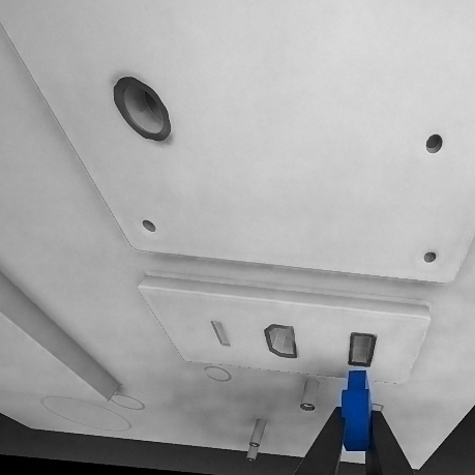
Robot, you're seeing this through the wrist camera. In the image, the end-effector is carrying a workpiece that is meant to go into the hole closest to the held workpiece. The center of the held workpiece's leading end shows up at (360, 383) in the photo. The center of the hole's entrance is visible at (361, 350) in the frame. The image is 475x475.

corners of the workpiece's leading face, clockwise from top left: (348, 370), (366, 370), (370, 395), (355, 396)
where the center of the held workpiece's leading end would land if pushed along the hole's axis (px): (362, 350)
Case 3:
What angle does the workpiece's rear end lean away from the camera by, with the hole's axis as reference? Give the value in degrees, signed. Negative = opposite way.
-2
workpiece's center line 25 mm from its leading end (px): (357, 442)
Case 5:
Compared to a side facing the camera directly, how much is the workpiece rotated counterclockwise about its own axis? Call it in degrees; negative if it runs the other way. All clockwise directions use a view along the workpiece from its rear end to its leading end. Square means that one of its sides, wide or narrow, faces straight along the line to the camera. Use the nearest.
9
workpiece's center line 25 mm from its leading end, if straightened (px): (356, 443)
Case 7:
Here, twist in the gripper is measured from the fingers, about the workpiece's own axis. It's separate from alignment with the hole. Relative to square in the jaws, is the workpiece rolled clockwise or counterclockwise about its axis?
counterclockwise
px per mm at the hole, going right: 2.2
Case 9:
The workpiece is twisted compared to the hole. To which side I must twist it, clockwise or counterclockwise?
Clockwise
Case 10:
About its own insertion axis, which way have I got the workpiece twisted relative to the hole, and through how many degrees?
Counterclockwise, through 13 degrees.
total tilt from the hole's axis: 2°
